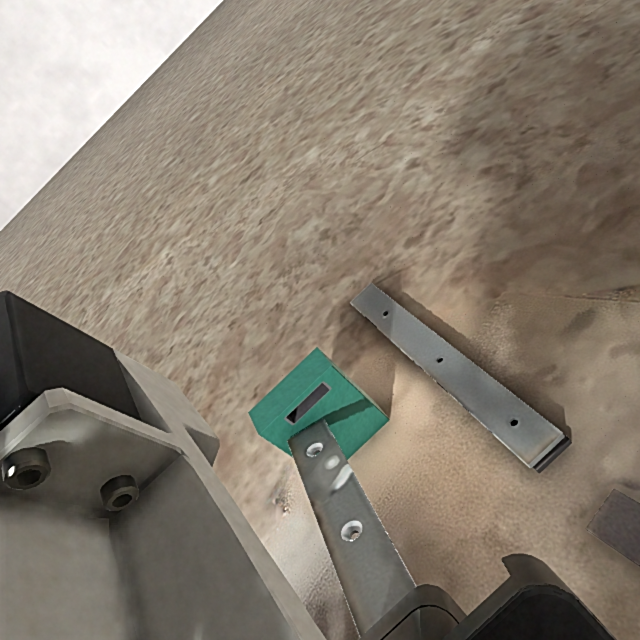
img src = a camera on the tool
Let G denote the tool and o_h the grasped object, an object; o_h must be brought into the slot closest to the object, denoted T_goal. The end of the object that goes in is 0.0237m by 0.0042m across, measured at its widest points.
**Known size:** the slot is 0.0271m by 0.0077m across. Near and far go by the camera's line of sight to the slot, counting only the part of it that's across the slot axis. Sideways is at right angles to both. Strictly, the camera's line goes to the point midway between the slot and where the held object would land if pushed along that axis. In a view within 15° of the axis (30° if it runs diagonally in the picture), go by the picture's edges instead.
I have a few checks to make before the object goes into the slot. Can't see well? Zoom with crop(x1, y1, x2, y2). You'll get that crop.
crop(210, 270, 490, 550)
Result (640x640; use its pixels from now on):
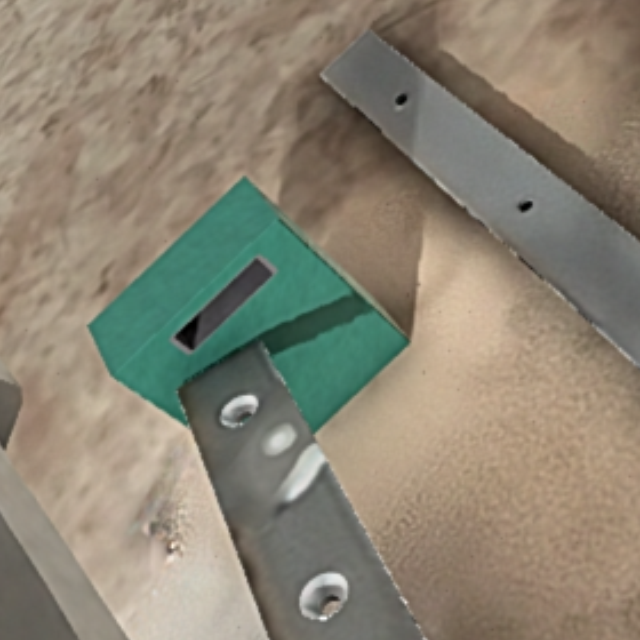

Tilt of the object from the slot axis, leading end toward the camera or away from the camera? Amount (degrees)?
away, 13°

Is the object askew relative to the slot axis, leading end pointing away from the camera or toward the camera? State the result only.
away

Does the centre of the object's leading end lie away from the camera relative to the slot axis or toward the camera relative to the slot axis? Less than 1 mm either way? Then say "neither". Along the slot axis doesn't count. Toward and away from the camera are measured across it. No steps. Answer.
away

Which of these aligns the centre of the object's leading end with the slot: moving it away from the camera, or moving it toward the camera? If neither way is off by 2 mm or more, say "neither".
toward

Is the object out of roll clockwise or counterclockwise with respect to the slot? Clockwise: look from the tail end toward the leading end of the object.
clockwise

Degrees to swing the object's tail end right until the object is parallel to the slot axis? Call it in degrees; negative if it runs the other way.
3

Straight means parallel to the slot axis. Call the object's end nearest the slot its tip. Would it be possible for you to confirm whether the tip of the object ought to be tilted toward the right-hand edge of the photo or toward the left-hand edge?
It ought to be tilted toward the left-hand edge.
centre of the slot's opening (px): (224, 305)
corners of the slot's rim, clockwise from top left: (172, 337), (256, 257), (274, 273), (192, 351)
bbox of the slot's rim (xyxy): [172, 257, 274, 351]
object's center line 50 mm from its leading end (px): (279, 496)
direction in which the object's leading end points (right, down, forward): [-0.26, -0.29, 0.92]
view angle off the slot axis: 44°
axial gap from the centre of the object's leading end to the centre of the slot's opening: 3 mm
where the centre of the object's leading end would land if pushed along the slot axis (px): (217, 363)
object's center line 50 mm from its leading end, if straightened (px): (313, 522)
